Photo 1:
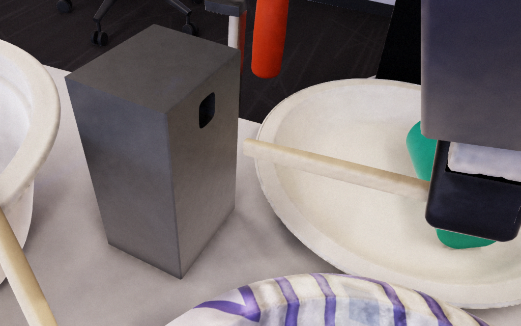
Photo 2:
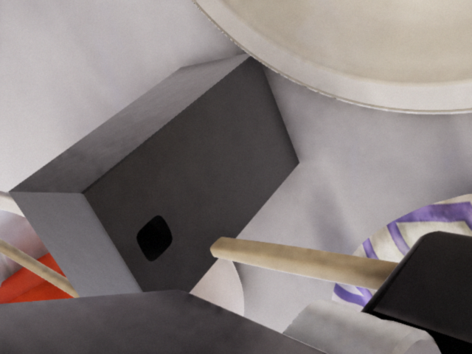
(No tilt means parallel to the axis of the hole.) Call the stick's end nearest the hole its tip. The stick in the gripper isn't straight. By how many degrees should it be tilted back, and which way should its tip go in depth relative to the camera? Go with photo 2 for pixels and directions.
6°, tip toward the camera
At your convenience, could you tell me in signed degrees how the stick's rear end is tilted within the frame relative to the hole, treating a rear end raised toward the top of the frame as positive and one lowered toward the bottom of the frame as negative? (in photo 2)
-2°
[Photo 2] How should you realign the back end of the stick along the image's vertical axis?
Tilt it up
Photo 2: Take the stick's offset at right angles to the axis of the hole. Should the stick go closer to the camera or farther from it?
Closer
